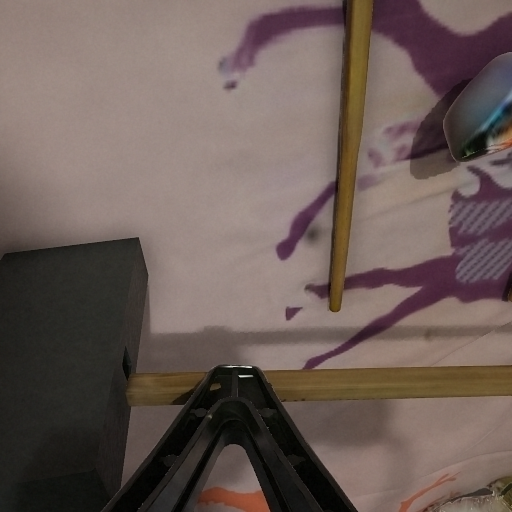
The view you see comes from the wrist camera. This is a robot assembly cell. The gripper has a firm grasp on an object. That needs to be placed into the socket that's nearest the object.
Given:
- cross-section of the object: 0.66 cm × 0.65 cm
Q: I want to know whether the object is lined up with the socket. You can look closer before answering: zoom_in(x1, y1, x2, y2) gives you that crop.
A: zoom_in(30, 310, 230, 510)
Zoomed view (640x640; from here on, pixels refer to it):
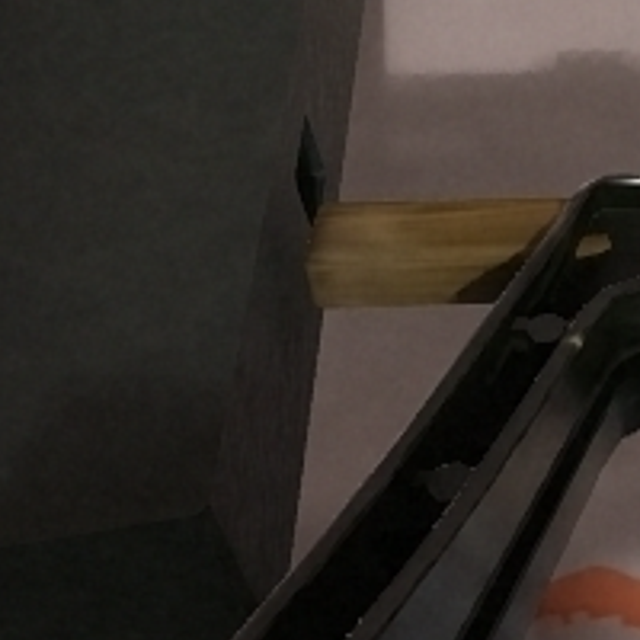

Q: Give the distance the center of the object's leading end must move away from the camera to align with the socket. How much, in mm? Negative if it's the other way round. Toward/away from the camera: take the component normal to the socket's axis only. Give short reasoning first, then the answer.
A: Leading end at [313, 255], socket at [310, 176]
Gap along the axis ≈ 2.2 mm
Pushed straight in, it lands at [287, 259]
Its miss has a component of 28.9 px towards the camera
Scale that way ≈ 2.95 px/mm
Offset = 28.9 / 2.95 = 9.8 mm
Final answer: 9.8

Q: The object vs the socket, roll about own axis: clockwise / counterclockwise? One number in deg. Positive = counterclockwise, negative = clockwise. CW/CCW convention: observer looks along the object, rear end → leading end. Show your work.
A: Across its leading end, its midline runs from [305, 287] to [321, 224]
Matched to the socket, that would run from [305, 287] to [321, 224]
So it's rolled about 0°
Final answer: 0

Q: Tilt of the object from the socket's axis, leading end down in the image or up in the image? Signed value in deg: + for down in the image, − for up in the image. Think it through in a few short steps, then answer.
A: Leading end at [313, 255]
10 mm back along its center line: [434, 252]
If it were straight, that would be at [433, 237]
The difference has a component of 15.5 px down in the image
At about 12.26 px/mm, that's 15.5 / 12.26 = 1.3 mm
Its rear end leans asin(1.3 / 10) = 7° that way, so its leading end points up in the image
Final answer: -7
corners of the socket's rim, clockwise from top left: [305, 110], [326, 174], [316, 243], [293, 179]
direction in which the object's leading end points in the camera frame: [-1.00, 0.00, -0.06]
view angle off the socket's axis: 76°
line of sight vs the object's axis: 77°
